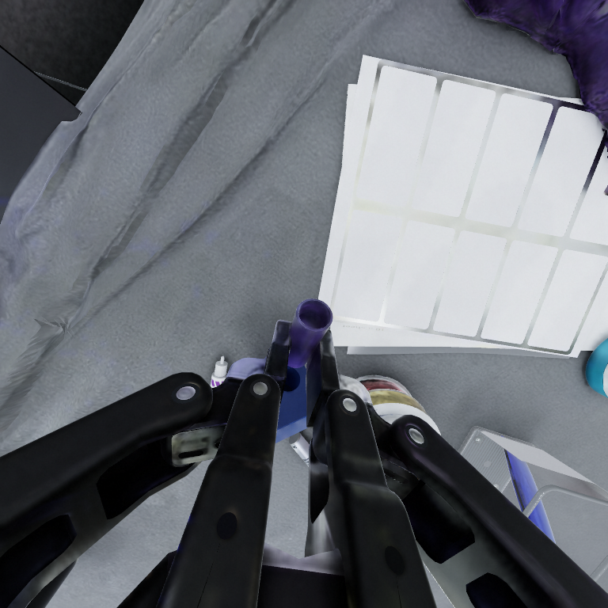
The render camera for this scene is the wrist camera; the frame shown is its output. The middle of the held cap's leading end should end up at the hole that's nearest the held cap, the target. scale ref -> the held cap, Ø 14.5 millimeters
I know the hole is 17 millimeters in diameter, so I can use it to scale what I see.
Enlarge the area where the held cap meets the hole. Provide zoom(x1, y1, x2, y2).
zoom(190, 260, 390, 460)
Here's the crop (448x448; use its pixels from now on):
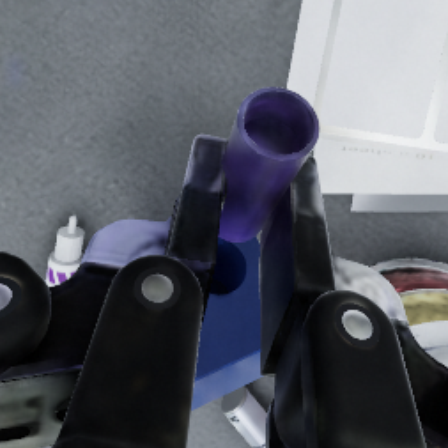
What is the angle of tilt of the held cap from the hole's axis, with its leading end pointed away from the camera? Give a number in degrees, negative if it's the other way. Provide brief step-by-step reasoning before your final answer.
If it were straight, the held cap would be seen about 32° from end-on
It's seen about 21° from end-on
Its back end leans 32 - 21 = 11° towards the camera, so its leading end points away from the camera
=> 11
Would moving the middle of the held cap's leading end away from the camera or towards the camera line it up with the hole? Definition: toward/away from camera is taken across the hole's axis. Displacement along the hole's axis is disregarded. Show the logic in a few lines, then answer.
Leading end at [235, 213], hole at [218, 266]
Gap along the axis ≈ 33.1 mm
Pushed straight in, it lands at [215, 272]
Its miss has a component of 6.8 px towards the camera
Scale that way ≈ 3.29 px/mm
Offset = 6.8 / 3.29 = 2.1 mm
=> away
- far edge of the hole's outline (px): [226, 240]
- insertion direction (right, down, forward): [-0.20, 0.68, 0.70]
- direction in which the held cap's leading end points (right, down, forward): [-0.19, 0.53, 0.83]
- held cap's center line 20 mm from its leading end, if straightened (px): [252, 164]
